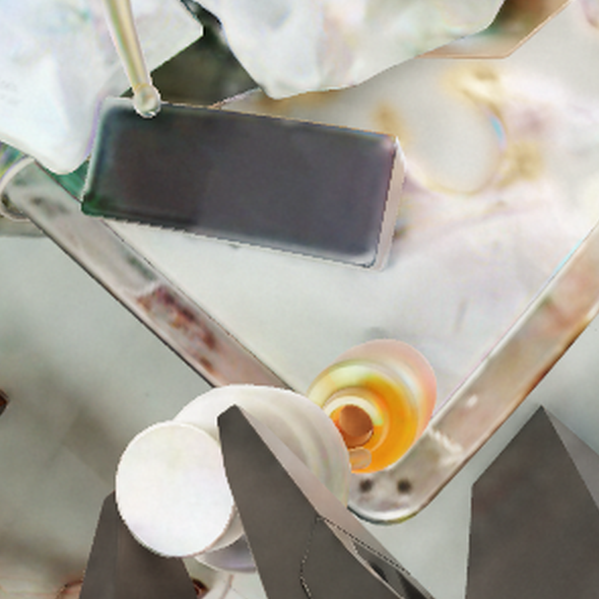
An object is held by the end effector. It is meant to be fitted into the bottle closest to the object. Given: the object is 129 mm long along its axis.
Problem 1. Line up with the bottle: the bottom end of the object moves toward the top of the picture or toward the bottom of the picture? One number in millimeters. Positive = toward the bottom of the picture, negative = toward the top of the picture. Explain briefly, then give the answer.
Leading end at (362, 457), bottle at (349, 426)
Gap along the axis ≈ 4.3 mm
Pushed straight in, it lands at (364, 455)
Its miss has a component of 27.7 px toward the bottom of the picture
Scale that way ≈ 3.04 px/mm
Offset = 27.7 / 3.04 = 9.1 mm
Answer: -9.1
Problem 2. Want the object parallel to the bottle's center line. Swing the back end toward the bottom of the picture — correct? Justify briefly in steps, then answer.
Leading end at (362, 457)
50 mm back along its center line: (314, 465)
If it were straight, that would be at (332, 498)
The difference has a component of 31.0 px toward the top of the picture
At about 3.78 px/mm, that's 31.0 / 3.78 = 8.2 mm
Its back end leans asin(8.2 / 50) = 9° that way, so its leading end points toward the bottom of the picture
Answer: Yes
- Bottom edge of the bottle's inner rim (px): (349, 449)
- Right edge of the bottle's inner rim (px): (372, 427)
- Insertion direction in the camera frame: [0.31, -0.10, 0.95]
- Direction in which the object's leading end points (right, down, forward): [0.40, 0.07, 0.91]
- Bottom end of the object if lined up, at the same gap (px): (347, 428)
